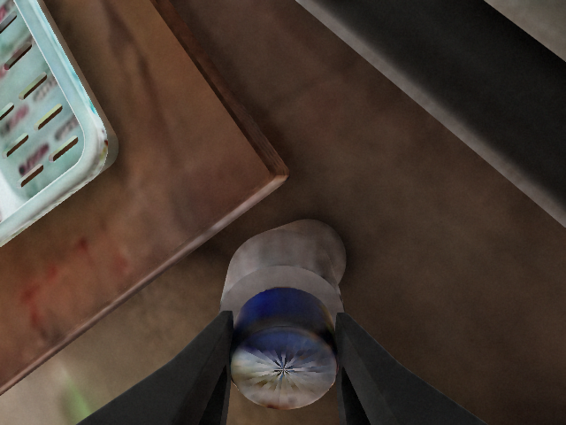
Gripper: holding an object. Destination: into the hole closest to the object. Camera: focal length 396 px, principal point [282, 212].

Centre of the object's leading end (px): [284, 330]
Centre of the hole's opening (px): [281, 322]
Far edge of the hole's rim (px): [283, 355]
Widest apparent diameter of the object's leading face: 99 px
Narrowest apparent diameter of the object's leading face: 82 px
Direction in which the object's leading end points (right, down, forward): [0.00, -0.36, 0.93]
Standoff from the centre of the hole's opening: 29.3 mm
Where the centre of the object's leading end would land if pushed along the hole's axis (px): [282, 281]
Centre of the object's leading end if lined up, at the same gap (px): [283, 377]
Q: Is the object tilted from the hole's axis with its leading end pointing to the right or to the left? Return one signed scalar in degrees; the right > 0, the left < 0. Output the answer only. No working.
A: +1.5
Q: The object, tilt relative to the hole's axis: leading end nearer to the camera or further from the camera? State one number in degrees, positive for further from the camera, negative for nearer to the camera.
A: -1.3
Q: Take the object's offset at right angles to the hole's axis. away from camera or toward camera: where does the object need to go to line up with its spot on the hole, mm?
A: away from camera, 17.6 mm
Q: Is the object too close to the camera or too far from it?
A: Too close
